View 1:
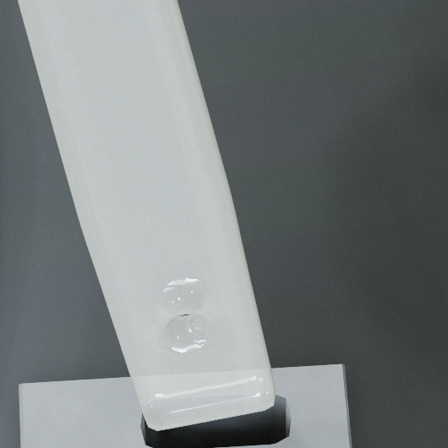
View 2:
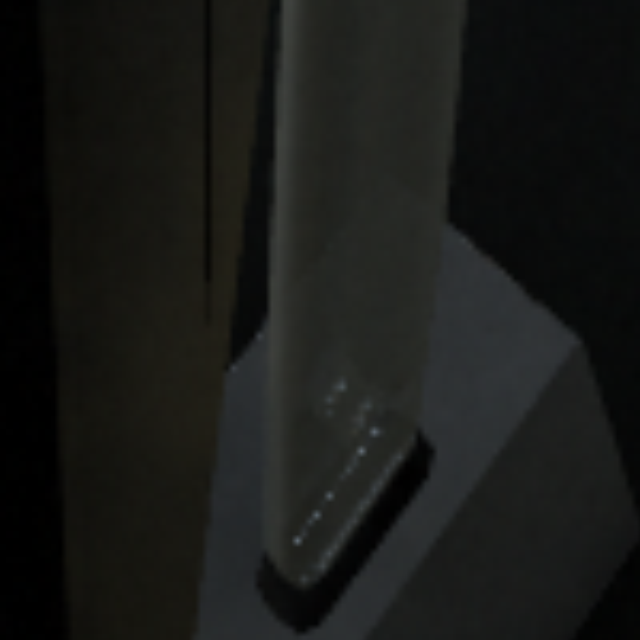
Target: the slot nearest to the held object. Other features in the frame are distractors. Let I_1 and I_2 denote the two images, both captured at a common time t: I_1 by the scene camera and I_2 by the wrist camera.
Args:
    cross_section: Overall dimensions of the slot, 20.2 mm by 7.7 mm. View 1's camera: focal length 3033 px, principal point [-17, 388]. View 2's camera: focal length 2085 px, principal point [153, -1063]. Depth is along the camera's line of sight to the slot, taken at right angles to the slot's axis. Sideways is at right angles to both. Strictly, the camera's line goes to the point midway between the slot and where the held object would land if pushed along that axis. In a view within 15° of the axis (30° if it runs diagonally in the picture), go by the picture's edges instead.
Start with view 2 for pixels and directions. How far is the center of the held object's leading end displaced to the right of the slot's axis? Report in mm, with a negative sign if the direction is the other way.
0

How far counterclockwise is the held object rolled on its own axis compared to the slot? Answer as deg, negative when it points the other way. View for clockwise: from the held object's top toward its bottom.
4

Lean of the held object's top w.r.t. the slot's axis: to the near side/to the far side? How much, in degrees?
8° to the near side

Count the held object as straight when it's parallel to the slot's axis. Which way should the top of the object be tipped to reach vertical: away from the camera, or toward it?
away

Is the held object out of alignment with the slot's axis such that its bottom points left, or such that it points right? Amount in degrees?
12° left

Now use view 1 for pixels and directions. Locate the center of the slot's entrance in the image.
[215, 421]

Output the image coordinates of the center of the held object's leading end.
[211, 409]

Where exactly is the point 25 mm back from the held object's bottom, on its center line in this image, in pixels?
[177, 290]

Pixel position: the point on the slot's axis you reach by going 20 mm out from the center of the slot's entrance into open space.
[213, 351]

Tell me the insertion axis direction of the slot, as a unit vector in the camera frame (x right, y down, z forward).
[0.08, 0.46, 0.88]

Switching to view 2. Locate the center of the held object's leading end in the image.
[341, 496]

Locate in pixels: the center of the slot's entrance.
[345, 516]

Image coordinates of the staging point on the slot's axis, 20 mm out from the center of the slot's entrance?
[298, 418]

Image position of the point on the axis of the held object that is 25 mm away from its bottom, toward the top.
[351, 377]

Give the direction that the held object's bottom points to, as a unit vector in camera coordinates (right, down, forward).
[0.02, 0.83, 0.56]

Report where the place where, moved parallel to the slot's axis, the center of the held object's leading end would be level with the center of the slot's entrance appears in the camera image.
[349, 513]

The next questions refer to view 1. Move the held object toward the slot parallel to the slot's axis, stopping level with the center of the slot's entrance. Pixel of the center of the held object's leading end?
[212, 421]
